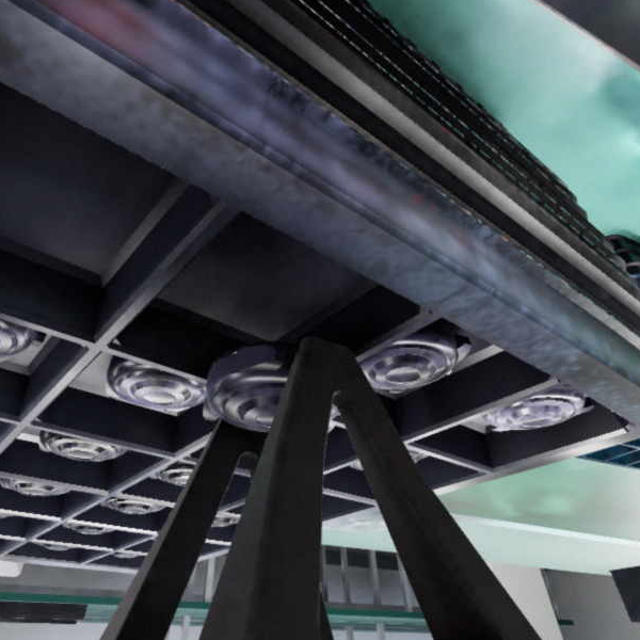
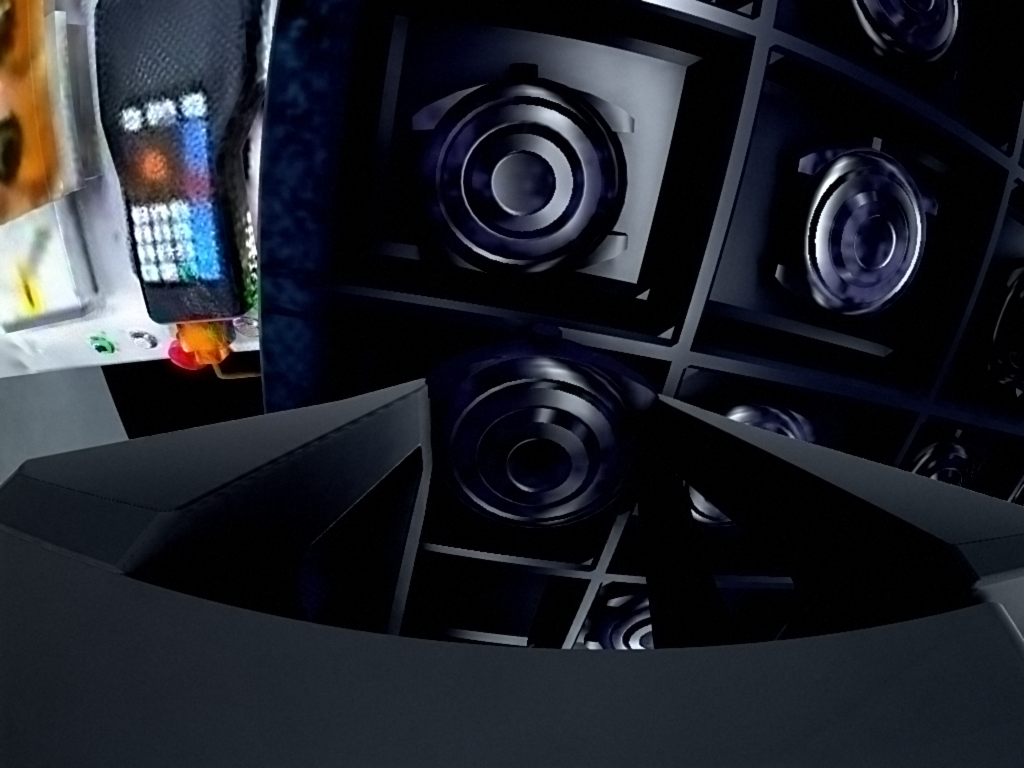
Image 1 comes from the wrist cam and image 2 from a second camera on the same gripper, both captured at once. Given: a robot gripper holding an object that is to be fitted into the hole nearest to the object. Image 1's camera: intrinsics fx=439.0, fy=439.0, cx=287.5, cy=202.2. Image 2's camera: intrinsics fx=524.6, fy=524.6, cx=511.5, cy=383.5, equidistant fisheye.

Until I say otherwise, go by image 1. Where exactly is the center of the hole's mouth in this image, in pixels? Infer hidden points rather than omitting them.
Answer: x=262, y=330
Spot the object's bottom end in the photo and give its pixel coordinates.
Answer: x=277, y=373
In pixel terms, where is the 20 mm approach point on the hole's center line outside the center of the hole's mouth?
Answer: x=259, y=405
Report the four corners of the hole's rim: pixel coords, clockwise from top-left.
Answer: x=240, y=210, x=433, y=313, x=275, y=401, x=106, y=346
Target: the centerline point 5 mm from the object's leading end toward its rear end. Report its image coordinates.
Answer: x=277, y=390
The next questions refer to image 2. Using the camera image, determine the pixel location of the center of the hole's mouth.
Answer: x=476, y=460
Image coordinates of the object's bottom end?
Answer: x=537, y=426
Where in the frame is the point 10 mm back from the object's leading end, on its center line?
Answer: x=537, y=457
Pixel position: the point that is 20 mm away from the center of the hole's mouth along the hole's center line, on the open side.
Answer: x=467, y=524
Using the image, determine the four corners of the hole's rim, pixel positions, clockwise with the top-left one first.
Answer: x=323, y=305, x=670, y=362, x=593, y=571, x=329, y=530
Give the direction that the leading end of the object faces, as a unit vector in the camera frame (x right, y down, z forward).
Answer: [0.04, -0.47, 0.88]
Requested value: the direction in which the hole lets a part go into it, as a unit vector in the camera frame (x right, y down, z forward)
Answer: [0.03, -0.47, 0.88]
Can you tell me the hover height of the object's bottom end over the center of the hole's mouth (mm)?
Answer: 4.1 mm
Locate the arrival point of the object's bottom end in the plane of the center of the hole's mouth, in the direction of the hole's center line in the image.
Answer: x=537, y=416
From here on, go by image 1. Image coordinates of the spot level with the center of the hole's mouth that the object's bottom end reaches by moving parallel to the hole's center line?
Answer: x=278, y=360
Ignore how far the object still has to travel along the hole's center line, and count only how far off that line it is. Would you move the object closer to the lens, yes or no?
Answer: Yes
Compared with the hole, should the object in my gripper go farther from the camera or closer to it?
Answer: It should go closer to the camera.
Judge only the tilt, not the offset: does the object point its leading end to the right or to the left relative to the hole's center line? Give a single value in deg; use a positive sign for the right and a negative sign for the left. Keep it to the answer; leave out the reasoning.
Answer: 0
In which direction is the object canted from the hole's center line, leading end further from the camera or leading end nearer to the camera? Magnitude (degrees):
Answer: further, 1°
